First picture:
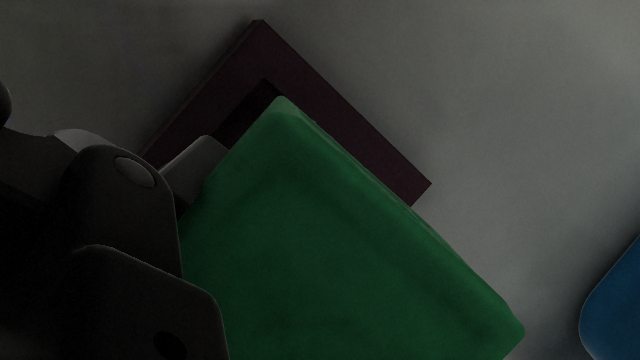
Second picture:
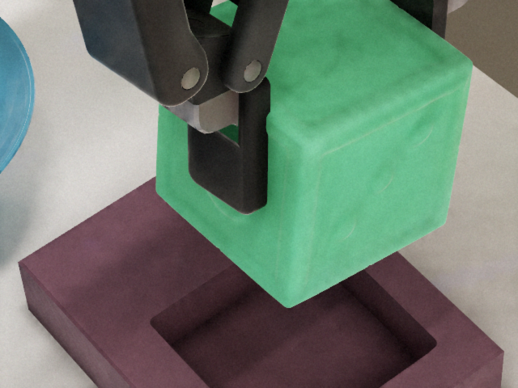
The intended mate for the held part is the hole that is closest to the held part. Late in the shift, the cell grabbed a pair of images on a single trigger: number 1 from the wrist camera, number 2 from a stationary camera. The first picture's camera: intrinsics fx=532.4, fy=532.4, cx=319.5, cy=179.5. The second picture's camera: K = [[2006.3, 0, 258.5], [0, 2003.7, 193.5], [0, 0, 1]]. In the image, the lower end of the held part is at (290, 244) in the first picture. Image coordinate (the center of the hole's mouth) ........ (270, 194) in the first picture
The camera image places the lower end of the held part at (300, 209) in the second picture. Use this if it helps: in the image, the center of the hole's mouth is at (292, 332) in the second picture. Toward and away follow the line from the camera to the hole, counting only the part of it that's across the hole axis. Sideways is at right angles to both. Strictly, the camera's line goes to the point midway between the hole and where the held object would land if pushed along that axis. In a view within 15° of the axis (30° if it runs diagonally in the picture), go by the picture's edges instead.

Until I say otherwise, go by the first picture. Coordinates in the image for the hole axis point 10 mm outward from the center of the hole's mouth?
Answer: (275, 203)
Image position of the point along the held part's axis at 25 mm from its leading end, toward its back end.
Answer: (290, 284)
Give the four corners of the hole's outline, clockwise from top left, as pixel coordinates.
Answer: (264, 74), (381, 182), (275, 300), (147, 207)
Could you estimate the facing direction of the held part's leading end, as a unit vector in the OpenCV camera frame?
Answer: [-0.06, -0.21, 0.98]
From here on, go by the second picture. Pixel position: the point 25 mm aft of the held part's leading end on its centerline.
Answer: (306, 134)
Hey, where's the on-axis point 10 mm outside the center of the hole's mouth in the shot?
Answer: (291, 311)
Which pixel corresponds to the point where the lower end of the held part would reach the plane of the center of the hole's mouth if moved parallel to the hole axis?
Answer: (304, 324)
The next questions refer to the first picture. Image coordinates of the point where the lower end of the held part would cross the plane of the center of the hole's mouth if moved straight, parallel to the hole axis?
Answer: (261, 187)
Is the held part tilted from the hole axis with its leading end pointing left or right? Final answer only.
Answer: Right
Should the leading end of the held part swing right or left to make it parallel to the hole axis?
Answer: Left
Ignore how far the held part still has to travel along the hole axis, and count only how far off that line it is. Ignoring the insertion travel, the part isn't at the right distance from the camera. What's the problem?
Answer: It's too close to the camera.
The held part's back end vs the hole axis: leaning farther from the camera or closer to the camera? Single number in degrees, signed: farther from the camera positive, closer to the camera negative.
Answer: -8
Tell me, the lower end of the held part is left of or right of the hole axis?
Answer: Left
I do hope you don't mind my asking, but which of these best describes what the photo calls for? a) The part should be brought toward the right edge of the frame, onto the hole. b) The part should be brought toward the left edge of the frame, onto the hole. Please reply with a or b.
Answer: a
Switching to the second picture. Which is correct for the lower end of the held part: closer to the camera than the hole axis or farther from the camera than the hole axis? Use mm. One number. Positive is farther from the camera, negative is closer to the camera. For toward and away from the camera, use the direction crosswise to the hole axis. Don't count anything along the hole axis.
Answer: 3
